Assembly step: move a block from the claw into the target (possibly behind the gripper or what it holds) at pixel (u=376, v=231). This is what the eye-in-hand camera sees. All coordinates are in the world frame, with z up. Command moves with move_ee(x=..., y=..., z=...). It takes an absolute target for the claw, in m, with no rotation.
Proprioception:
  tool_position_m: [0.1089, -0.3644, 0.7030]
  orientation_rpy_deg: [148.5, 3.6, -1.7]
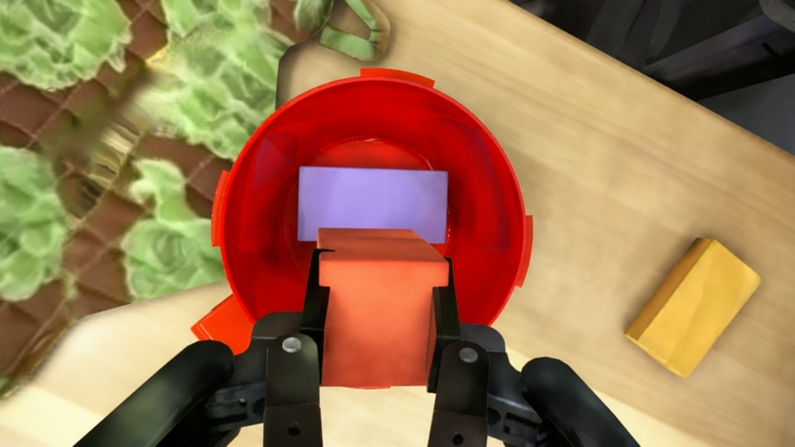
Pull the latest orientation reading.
[148.5, 3.6, -1.7]
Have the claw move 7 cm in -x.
move_ee(x=0.0389, y=-0.3644, z=0.7030)
